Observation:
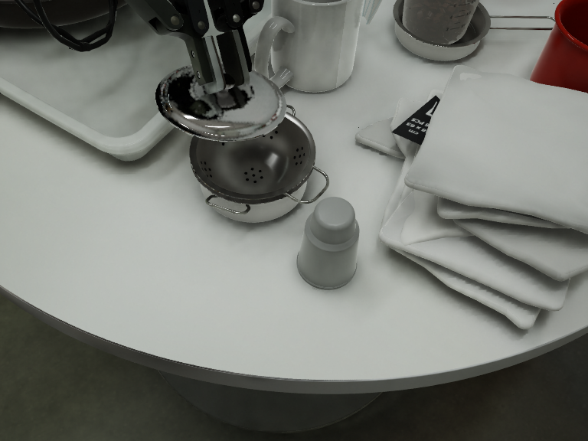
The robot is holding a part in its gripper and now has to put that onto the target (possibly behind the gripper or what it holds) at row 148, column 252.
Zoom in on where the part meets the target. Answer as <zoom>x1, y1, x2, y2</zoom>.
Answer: <zoom>70, 0, 400, 330</zoom>
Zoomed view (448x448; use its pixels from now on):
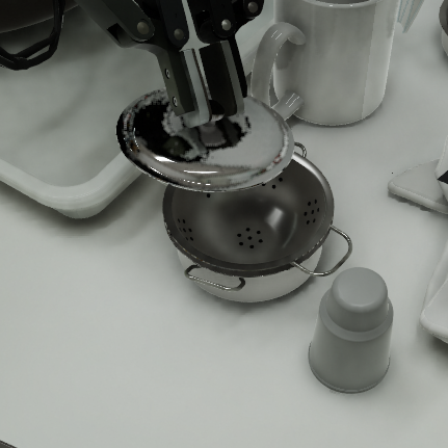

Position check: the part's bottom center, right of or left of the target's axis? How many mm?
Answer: 21 mm left

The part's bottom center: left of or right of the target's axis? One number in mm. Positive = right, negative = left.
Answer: -21

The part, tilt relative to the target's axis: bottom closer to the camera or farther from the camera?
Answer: Closer

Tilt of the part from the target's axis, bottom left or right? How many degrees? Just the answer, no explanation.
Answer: 8° left

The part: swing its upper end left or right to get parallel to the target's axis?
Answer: Left

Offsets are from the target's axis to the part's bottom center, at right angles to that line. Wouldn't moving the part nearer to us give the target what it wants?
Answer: Yes

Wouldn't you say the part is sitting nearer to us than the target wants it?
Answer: No

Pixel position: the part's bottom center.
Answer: [206, 135]

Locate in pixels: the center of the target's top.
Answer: [248, 202]

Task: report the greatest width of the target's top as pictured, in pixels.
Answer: 172

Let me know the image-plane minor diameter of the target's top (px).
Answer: 129

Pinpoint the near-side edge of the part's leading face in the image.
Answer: [210, 192]

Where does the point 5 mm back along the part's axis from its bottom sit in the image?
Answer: [207, 128]

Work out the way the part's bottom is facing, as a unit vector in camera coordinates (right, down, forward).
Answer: [-0.15, 0.68, 0.71]

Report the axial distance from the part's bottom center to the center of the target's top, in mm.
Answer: 42

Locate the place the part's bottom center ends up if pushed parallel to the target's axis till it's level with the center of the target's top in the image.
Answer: [211, 188]

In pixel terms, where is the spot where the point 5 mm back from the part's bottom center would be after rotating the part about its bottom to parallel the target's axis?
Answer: [206, 129]

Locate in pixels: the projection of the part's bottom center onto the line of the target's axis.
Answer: [247, 150]

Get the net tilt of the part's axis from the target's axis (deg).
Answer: 11
